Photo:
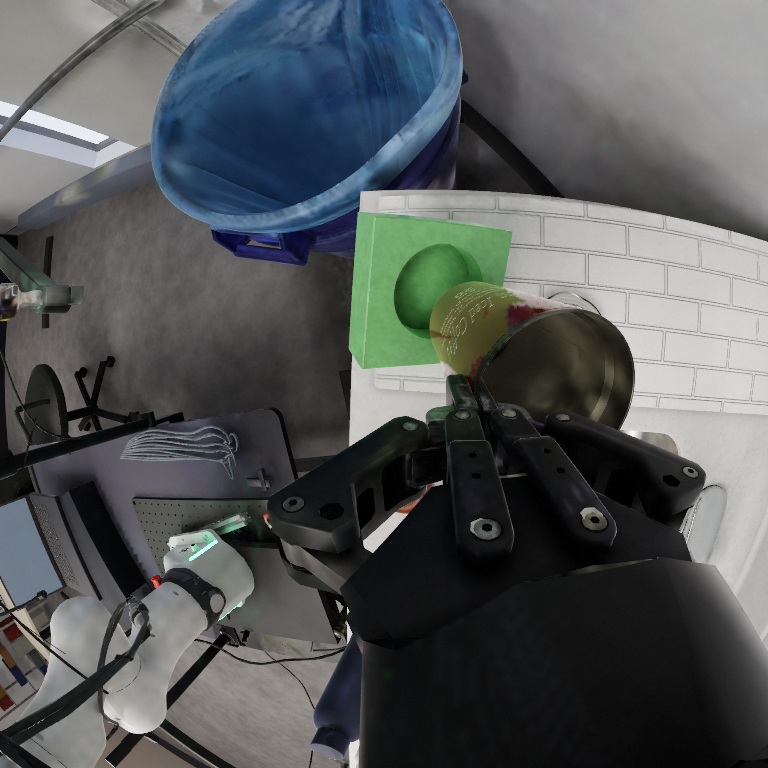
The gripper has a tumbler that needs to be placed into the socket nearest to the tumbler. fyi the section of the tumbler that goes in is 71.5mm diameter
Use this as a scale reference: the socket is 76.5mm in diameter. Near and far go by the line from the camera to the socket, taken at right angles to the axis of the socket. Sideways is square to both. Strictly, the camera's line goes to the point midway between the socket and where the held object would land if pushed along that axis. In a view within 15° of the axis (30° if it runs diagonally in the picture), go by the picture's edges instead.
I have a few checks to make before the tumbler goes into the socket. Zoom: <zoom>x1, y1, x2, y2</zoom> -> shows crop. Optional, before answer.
<zoom>300, 170, 690, 560</zoom>
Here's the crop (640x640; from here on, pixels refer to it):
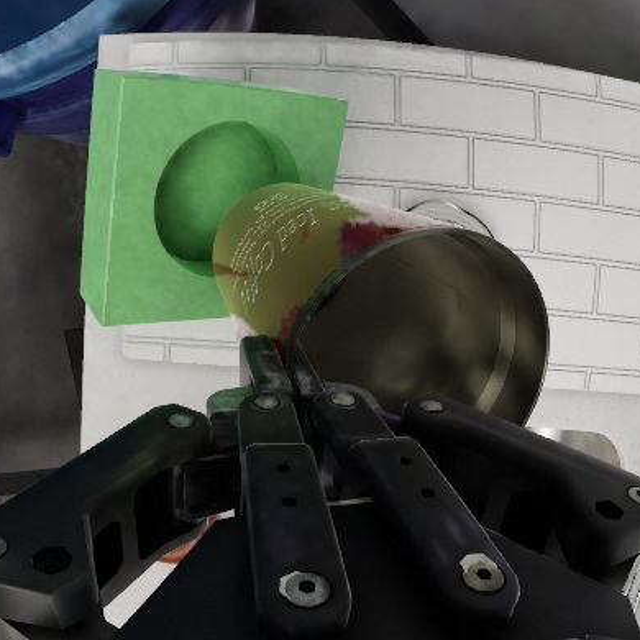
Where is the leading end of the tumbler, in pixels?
[283, 254]
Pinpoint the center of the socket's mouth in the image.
[230, 201]
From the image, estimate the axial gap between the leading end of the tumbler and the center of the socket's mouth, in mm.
16
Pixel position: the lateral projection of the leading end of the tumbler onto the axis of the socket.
[247, 211]
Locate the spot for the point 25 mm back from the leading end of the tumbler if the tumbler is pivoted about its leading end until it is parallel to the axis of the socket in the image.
[312, 275]
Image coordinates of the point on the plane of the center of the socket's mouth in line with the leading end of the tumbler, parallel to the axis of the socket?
[266, 243]
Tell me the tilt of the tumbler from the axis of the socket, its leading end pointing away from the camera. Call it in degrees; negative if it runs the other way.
17.1
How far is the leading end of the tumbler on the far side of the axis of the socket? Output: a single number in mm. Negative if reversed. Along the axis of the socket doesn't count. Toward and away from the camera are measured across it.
31
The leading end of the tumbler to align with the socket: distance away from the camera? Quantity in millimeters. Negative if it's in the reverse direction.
-31
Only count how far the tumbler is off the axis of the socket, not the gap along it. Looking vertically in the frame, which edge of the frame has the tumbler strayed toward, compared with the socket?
The bottom edge
